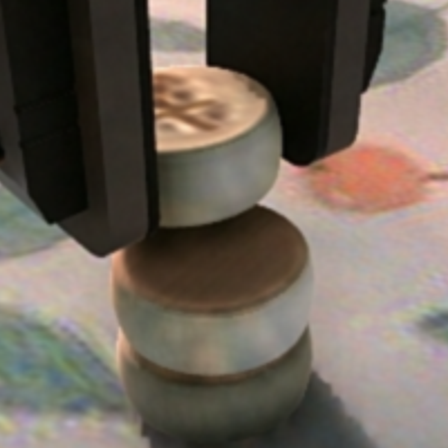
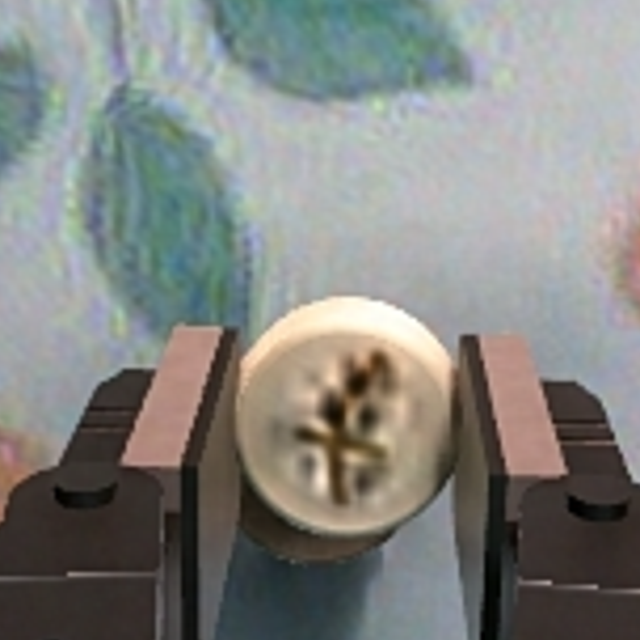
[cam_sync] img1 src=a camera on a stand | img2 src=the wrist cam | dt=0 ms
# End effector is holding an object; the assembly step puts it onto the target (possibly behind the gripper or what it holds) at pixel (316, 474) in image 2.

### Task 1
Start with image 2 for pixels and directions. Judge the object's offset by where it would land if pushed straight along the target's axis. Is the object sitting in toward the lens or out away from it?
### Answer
in

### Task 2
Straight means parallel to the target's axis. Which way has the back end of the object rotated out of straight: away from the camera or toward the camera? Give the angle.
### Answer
Toward the camera, 4°

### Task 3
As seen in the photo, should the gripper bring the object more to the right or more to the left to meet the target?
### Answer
It should bring it more to the left.

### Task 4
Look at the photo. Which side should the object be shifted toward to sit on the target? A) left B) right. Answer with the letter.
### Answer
A
